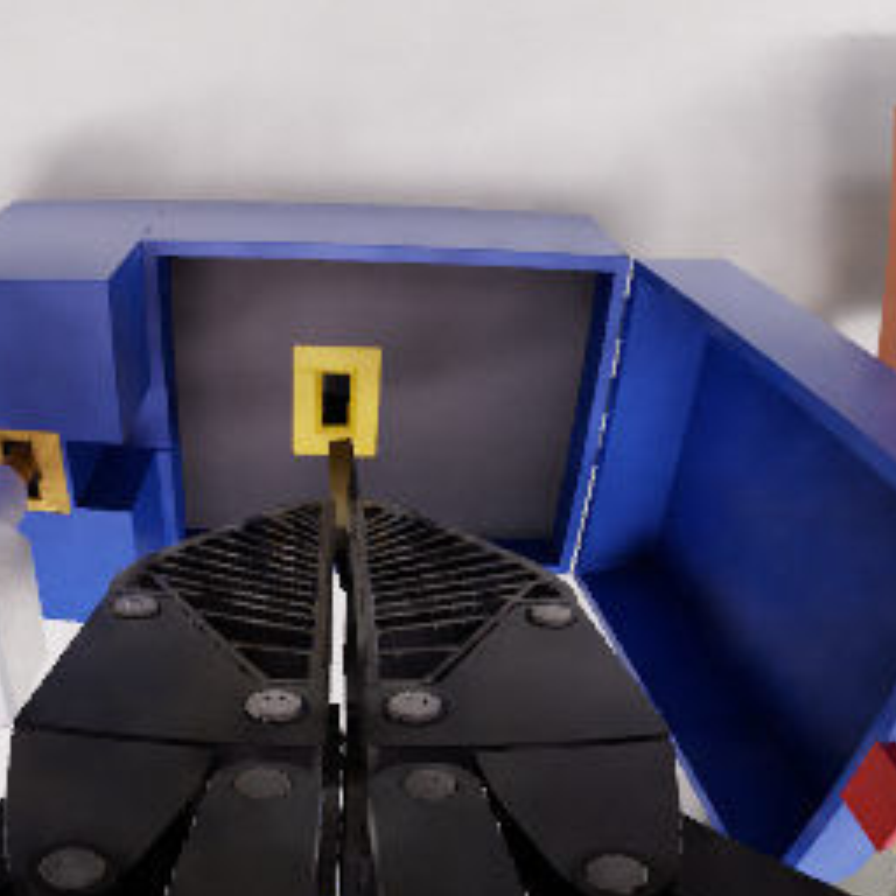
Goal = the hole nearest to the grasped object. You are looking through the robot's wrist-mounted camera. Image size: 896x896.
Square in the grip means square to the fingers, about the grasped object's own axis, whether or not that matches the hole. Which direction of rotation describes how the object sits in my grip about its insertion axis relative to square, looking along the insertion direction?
Counterclockwise
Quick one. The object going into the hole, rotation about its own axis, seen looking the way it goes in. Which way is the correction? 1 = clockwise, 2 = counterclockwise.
1
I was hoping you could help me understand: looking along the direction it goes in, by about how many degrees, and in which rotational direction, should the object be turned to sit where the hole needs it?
9° clockwise
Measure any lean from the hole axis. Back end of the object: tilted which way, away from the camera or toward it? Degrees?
Toward the camera, 9°
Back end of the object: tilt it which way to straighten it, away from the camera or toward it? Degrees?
Away from the camera, 9°
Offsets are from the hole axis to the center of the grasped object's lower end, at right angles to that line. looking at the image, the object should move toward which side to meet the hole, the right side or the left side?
the left side
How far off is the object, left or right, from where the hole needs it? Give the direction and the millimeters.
2 mm right
